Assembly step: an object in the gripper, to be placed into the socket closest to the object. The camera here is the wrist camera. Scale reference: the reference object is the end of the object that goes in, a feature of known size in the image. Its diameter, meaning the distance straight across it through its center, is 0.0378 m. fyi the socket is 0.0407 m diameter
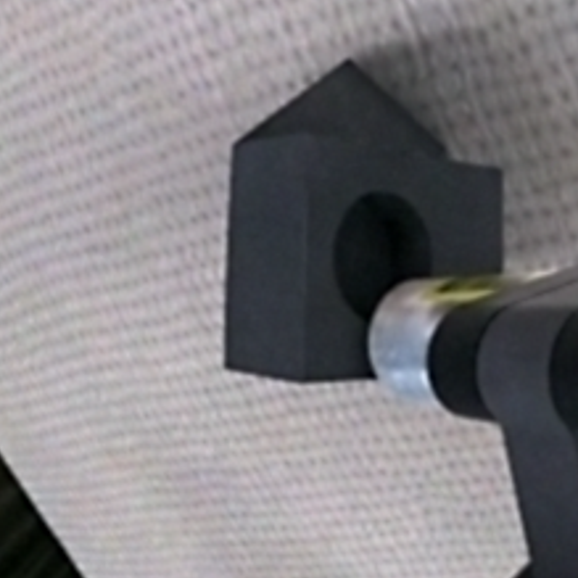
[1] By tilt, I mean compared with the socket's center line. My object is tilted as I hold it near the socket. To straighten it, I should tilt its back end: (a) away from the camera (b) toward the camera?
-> a

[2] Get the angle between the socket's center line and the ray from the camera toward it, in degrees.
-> 44°

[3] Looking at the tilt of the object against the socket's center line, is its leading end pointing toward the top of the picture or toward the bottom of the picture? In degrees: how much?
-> down, 2°

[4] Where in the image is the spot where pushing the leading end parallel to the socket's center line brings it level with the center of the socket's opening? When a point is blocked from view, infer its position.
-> (407, 340)

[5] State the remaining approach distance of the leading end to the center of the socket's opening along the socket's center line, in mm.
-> 4.7 mm

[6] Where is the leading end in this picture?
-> (418, 341)

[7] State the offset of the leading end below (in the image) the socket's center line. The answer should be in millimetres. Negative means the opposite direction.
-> 25.0

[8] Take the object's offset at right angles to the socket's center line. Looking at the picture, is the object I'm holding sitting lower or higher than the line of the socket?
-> lower

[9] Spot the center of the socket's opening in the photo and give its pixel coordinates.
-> (385, 258)

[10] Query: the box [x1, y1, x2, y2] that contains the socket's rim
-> [332, 190, 432, 325]

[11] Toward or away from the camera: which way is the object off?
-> Away from the camera

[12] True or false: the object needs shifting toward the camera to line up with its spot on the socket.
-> True

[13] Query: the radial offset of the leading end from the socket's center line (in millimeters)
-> 26.9 mm
